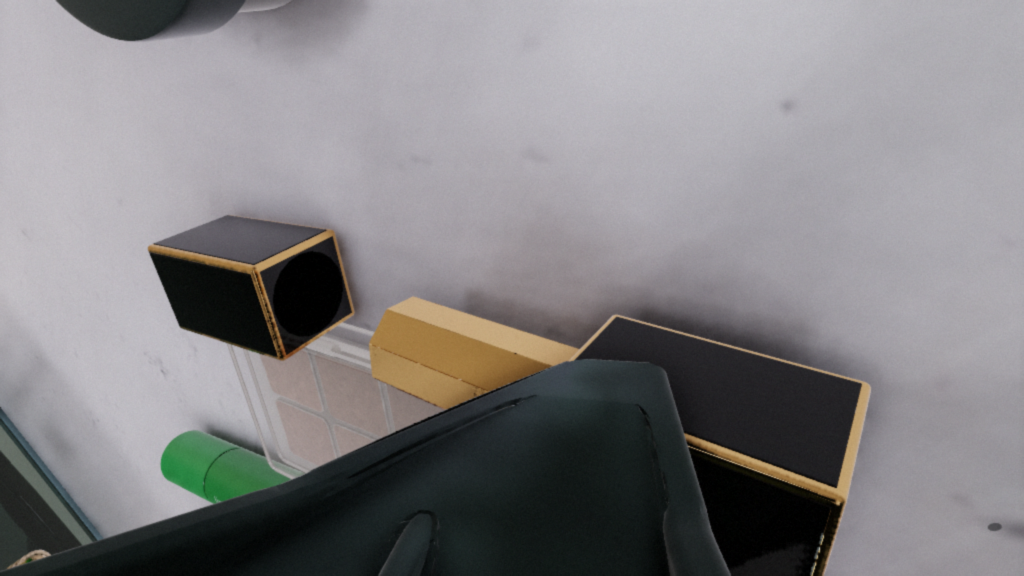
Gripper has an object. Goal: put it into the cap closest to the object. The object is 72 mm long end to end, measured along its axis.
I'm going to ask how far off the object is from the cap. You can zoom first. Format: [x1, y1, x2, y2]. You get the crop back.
[130, 136, 570, 576]
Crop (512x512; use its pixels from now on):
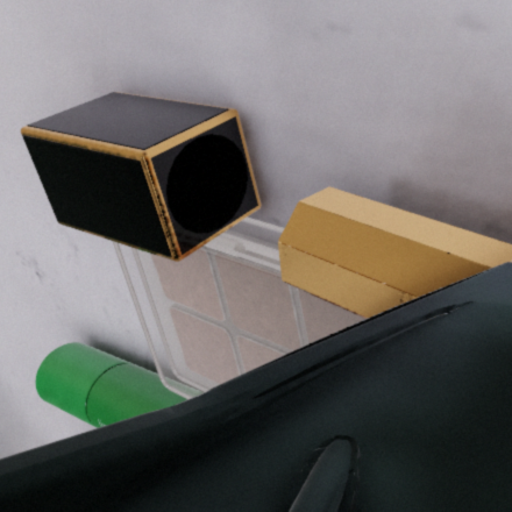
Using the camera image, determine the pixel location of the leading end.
(318, 240)
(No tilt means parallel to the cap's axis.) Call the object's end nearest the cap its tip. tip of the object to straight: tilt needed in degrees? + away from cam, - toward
-2°
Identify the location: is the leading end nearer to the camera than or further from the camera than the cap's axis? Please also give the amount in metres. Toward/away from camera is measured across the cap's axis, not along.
Nearer, 0.004 m
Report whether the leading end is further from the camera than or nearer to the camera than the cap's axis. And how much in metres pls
Nearer, 0.004 m
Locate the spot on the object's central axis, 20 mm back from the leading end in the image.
(419, 278)
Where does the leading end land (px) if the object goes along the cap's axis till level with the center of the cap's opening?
(186, 205)
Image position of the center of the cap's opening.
(209, 184)
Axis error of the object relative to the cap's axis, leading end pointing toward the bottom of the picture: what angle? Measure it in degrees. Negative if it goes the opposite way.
-5
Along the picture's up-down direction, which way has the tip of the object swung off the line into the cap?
Upward
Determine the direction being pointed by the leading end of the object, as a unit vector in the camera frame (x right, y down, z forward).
[-0.82, -0.23, 0.52]
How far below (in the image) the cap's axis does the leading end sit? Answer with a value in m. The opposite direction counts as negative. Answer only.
0.005
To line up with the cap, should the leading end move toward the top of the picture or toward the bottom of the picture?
Up
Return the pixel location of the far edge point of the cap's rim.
(245, 193)
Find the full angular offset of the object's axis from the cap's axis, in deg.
5 degrees
